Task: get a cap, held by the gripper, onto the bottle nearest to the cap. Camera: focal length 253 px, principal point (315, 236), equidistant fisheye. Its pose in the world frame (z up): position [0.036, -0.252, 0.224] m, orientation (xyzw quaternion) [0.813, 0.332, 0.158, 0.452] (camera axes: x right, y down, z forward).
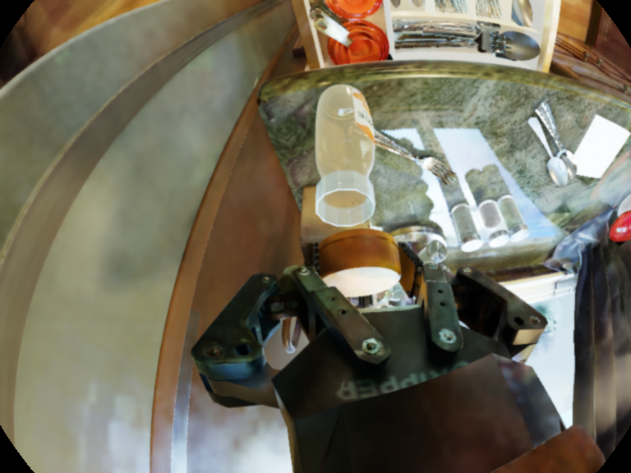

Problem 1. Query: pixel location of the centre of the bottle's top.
(345, 209)

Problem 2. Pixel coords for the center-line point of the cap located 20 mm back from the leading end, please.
(359, 278)

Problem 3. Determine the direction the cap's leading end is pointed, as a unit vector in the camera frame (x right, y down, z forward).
[-0.01, -0.84, 0.54]

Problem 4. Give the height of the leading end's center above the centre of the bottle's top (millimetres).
44 mm

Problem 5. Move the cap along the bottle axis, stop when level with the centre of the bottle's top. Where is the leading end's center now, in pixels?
(353, 199)

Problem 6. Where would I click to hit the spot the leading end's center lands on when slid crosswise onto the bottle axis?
(346, 258)

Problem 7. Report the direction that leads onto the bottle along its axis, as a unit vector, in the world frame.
[0.00, 0.00, -1.00]

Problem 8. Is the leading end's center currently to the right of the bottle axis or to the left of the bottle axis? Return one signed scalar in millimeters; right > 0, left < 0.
7

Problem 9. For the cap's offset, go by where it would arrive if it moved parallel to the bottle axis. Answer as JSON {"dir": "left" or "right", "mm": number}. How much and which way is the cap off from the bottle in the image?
{"dir": "right", "mm": 7}

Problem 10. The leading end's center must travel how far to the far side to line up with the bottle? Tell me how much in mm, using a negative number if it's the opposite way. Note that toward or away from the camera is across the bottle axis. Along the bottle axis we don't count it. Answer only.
11

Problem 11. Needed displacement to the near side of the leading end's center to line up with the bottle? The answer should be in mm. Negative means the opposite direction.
-11

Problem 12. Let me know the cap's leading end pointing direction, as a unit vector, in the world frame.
[-0.04, -0.04, -1.00]

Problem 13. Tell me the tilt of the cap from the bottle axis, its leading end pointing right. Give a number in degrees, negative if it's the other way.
-3

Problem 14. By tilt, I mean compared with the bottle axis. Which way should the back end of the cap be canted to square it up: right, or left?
It should be canted left.

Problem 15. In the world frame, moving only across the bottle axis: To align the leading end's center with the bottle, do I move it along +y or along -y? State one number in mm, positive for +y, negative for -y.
-12
